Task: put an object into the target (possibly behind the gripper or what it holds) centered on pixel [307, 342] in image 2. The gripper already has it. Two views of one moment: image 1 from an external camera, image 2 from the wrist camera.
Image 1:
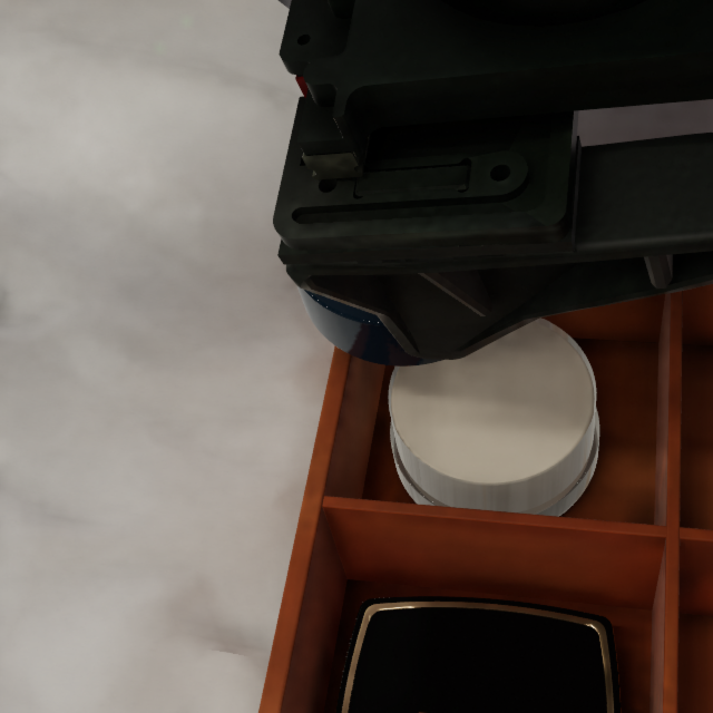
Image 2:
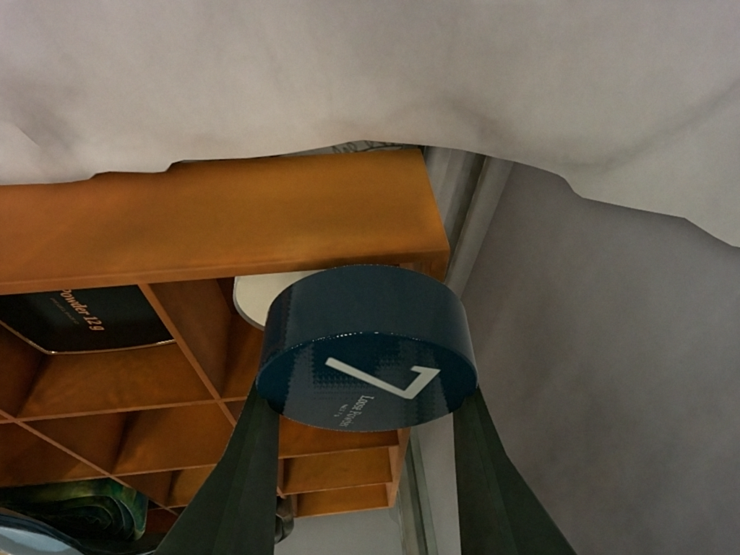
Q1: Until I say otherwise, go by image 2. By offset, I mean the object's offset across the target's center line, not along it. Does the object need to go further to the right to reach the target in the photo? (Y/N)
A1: N

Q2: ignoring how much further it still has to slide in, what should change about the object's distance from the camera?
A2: make it farther

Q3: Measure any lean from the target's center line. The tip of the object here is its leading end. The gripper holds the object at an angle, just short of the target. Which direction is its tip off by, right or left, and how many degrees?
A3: Right, 5 degrees
